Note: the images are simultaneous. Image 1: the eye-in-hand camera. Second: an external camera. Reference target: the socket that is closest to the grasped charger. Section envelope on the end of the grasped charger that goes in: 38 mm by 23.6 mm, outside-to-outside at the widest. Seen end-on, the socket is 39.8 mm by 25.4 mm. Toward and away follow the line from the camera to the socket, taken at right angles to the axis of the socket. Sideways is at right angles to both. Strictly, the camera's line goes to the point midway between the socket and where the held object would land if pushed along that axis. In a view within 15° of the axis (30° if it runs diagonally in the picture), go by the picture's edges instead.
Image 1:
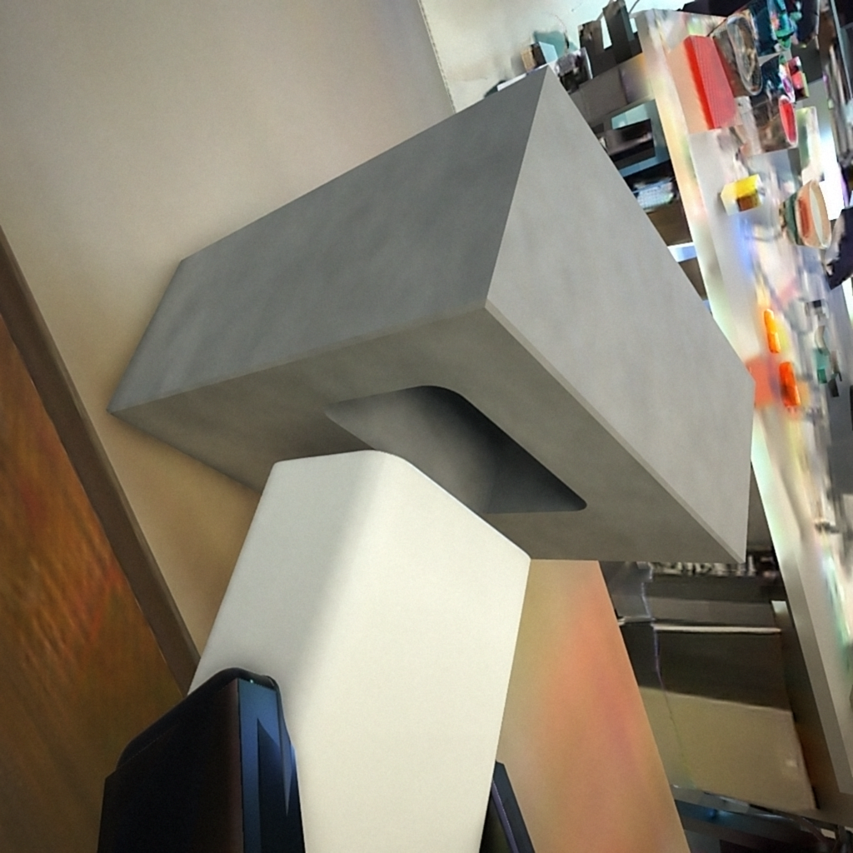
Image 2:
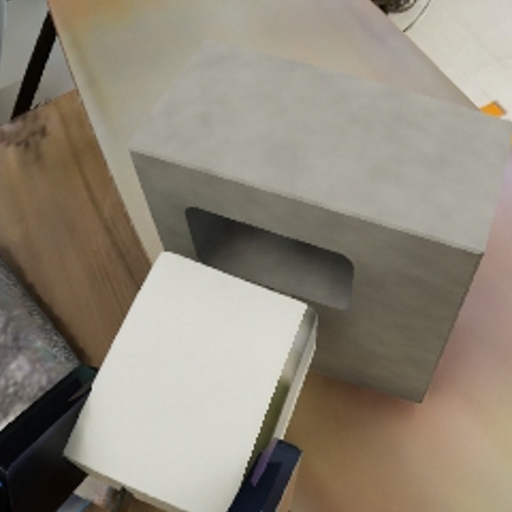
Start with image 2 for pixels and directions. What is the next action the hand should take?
Turn the grasped charger 2° anticlockwise, as seen from its tail end. Move the grasped charger 2.3 mm to the right and 4.8 mm toward the viewer. Then push it straight in.
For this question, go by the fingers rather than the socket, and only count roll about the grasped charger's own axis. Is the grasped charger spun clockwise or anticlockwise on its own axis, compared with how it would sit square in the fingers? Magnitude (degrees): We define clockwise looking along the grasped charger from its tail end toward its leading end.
1° clockwise
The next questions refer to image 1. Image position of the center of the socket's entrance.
(460, 460)
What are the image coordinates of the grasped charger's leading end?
(410, 511)
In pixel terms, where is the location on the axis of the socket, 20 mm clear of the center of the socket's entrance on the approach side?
(428, 589)
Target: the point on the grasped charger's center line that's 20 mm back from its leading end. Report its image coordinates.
(373, 649)
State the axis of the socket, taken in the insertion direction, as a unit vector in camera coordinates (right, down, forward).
[0.25, -0.87, 0.42]
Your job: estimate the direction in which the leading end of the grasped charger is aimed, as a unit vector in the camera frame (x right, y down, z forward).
[0.24, -0.87, 0.43]
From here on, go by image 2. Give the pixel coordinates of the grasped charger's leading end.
(239, 300)
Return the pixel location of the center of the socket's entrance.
(268, 260)
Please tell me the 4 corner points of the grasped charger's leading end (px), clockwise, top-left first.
(157, 245), (319, 304), (316, 349), (174, 297)
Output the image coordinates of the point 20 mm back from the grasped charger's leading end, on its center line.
(203, 379)
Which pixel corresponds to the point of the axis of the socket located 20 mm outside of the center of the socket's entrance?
(234, 338)
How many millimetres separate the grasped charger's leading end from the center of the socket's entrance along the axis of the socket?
9.8 mm
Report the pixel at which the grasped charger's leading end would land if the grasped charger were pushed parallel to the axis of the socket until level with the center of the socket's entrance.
(255, 265)
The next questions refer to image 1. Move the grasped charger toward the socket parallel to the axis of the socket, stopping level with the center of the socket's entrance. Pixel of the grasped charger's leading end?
(426, 452)
